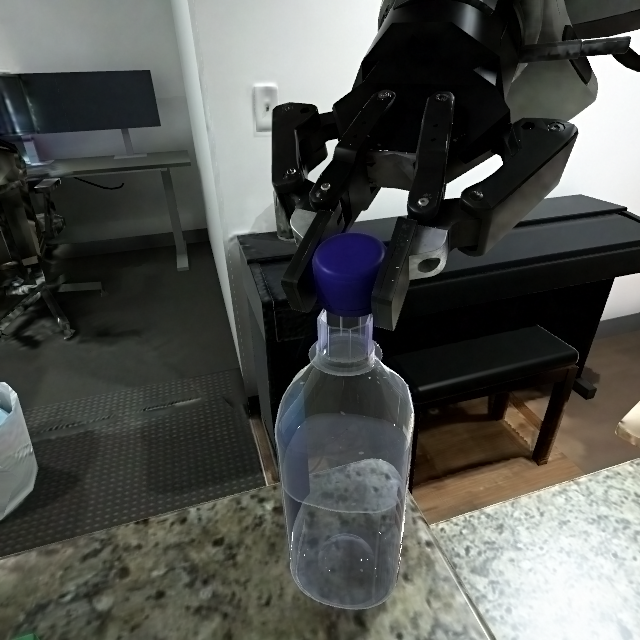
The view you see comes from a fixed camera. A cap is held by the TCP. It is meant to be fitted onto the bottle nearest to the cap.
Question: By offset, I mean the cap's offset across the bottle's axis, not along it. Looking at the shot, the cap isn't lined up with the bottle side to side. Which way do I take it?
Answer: Left

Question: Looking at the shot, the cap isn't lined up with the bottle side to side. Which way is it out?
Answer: Right

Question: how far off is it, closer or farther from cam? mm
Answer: closer, 2.7 mm

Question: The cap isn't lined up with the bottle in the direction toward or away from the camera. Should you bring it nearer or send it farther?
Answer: Farther

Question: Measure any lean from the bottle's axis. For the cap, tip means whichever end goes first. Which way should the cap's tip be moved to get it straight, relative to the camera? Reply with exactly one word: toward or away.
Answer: toward

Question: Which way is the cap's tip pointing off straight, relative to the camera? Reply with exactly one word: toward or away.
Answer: away

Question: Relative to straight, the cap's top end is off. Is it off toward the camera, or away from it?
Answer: toward

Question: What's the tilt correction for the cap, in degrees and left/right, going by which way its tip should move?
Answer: 3° left
